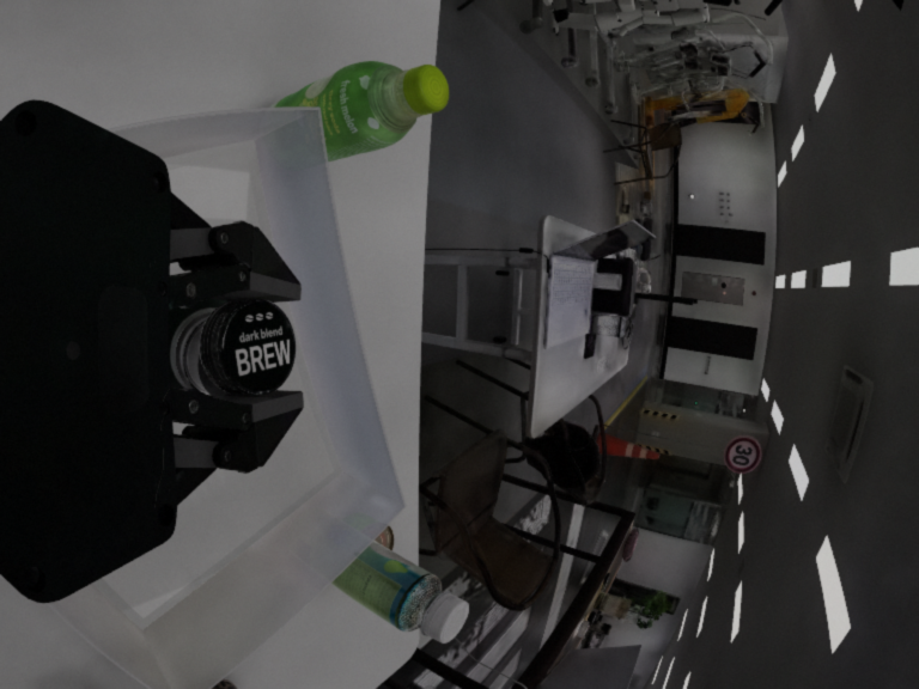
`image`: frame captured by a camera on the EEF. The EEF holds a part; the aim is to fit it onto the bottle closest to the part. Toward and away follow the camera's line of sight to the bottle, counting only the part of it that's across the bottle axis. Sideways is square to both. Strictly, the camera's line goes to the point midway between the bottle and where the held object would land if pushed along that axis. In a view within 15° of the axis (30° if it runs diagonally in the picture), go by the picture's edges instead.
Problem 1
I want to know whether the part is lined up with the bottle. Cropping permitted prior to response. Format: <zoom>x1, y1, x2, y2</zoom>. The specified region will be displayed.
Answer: <zoom>150, 250, 360, 460</zoom>
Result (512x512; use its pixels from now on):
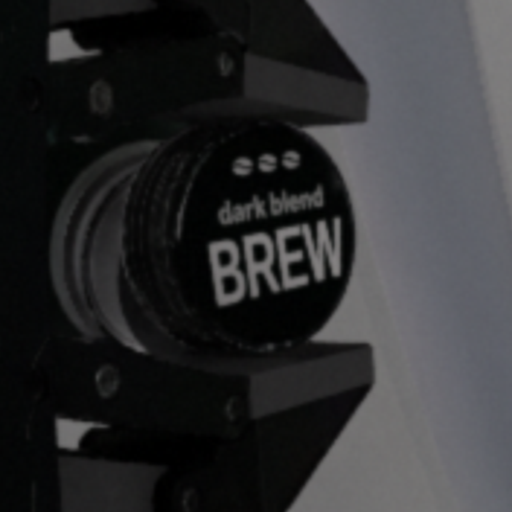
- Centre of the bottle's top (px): (203, 276)
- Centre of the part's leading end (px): (214, 237)
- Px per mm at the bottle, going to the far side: 4.9
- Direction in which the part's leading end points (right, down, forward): [-0.89, 0.02, 0.46]
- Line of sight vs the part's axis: 32°
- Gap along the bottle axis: 7.2 mm
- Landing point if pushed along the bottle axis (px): (197, 231)
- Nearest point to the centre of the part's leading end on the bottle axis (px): (220, 283)
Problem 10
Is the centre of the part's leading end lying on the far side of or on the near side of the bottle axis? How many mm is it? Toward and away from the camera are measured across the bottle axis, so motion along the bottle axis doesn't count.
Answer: Near side, 4.4 mm
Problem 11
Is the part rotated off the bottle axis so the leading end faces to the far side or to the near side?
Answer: Near side
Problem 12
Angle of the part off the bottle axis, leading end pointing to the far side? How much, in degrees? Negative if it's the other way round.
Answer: -3
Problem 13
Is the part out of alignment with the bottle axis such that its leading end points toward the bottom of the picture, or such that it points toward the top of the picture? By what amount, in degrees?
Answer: Down, 11°
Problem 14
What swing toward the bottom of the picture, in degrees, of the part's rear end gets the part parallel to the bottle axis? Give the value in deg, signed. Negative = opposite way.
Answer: 11
